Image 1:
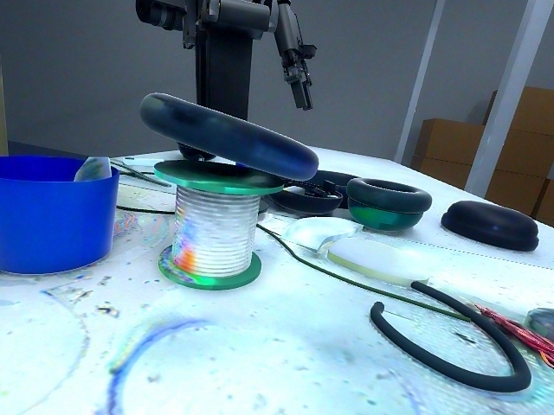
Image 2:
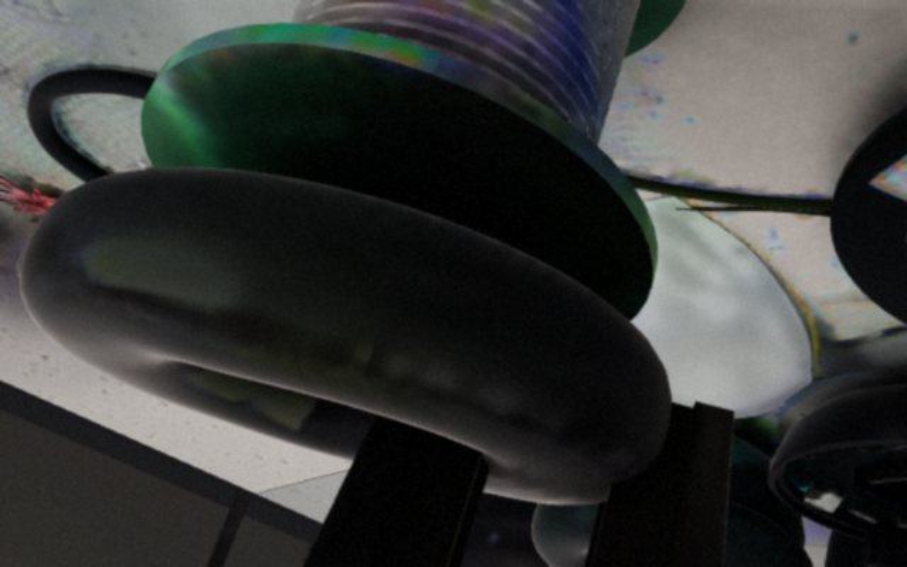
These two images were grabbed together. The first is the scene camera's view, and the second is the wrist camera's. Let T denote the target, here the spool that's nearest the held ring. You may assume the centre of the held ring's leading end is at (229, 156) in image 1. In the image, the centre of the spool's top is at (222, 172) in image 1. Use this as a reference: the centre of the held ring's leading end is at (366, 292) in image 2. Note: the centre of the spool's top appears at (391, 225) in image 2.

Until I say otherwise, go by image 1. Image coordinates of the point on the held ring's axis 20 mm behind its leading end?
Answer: (239, 123)
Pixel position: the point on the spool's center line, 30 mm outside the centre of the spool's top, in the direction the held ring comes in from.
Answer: (228, 119)
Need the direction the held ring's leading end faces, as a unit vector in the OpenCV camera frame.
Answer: [-0.33, 0.93, 0.16]
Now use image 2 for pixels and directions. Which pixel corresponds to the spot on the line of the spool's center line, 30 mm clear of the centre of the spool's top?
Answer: (316, 420)
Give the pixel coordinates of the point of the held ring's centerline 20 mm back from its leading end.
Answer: (324, 432)
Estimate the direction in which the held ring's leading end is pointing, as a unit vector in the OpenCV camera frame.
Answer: [0.26, -0.93, 0.25]
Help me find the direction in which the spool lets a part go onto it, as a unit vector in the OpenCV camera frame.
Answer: [0.29, -0.85, 0.43]
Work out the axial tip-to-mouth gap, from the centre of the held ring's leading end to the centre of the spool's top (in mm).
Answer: 9.5 mm
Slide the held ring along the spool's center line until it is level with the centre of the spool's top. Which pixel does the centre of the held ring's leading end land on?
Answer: (388, 234)
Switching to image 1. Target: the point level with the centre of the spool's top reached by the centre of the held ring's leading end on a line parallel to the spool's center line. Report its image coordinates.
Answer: (227, 173)
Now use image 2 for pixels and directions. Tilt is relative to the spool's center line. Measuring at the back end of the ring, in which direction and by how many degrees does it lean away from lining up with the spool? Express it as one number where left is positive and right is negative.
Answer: -4°
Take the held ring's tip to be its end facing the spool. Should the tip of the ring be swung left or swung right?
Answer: It should be swung right.
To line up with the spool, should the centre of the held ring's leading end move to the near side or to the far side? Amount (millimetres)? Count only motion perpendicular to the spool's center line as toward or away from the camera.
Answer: near side, 2.9 mm
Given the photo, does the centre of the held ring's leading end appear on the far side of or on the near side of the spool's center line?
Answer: far side
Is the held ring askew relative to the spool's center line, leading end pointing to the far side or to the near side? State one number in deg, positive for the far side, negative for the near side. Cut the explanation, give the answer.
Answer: -11
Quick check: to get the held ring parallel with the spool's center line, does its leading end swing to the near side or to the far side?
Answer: far side
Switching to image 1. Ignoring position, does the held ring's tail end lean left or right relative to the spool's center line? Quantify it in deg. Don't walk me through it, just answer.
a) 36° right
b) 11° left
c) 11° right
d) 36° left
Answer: c
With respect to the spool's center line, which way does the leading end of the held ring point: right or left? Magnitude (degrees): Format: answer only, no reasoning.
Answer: left, 11°
